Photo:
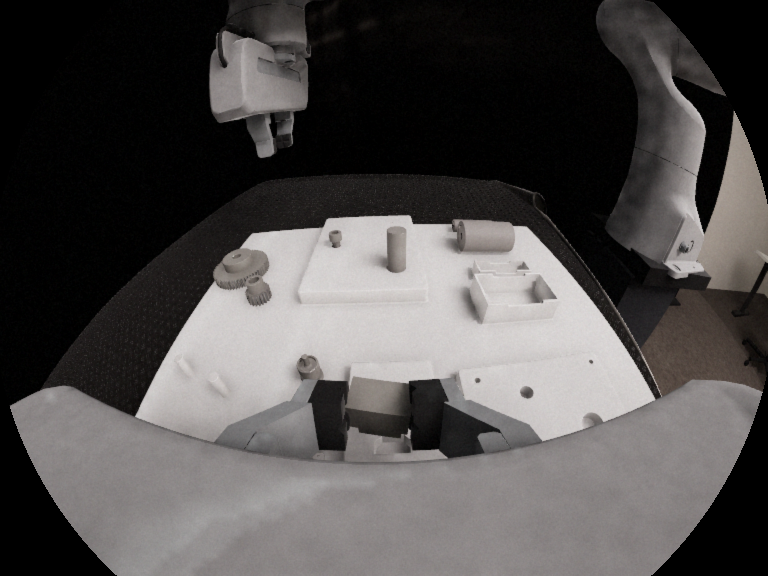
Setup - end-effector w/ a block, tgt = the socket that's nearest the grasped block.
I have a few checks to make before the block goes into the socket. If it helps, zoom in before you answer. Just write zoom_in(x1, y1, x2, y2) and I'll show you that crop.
zoom_in(330, 370, 460, 500)
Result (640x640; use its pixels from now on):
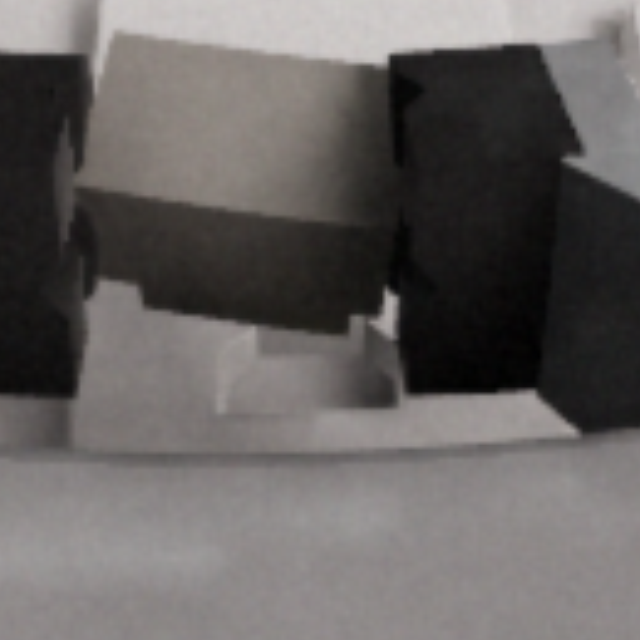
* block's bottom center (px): [253, 279]
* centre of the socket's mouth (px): [311, 365]
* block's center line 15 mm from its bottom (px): [250, 200]
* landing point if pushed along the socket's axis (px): [263, 394]
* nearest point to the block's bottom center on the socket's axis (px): [312, 244]
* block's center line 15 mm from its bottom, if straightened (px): [246, 199]
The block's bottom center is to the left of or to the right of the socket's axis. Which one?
left
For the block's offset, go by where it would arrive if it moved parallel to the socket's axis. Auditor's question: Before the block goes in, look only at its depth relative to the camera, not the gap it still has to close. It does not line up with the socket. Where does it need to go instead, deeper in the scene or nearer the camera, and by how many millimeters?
Deeper in the scene, 3 mm
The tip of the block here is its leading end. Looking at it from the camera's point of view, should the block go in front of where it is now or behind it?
behind
